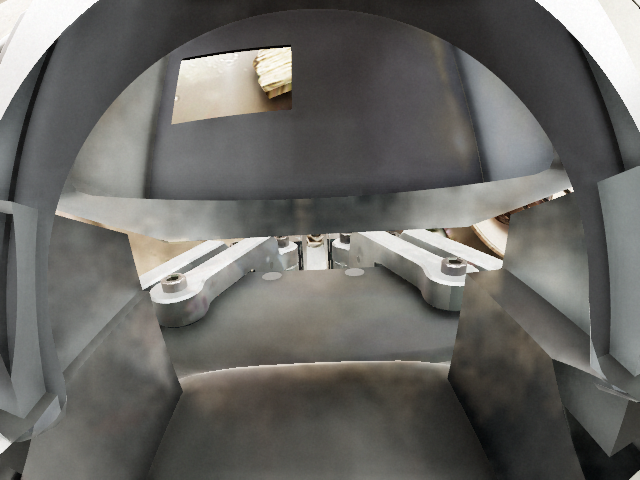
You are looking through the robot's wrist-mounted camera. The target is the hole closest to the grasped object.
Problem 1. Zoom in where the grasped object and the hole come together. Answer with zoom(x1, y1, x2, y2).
zoom(250, 190, 350, 290)
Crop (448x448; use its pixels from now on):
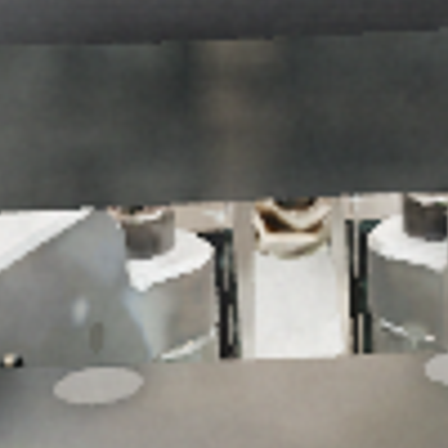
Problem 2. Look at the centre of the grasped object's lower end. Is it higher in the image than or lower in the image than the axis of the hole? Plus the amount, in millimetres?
1.6 mm higher
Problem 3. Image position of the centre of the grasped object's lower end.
(288, 201)
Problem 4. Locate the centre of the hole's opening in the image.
(283, 270)
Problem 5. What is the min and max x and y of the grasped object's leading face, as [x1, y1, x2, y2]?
[228, 142, 347, 260]
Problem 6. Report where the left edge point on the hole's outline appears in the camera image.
(214, 264)
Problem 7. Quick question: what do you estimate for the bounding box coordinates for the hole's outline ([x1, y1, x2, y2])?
[215, 205, 350, 337]
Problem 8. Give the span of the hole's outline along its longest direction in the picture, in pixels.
140
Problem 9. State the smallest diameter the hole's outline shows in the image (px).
128
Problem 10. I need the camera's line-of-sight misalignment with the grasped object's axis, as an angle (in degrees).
9
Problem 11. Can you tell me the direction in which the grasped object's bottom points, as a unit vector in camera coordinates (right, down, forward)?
[-0.09, 0.13, 0.99]
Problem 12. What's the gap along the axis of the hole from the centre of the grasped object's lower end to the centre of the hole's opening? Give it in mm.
20.6 mm
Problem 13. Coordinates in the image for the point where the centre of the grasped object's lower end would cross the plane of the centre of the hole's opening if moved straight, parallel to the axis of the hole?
(251, 256)
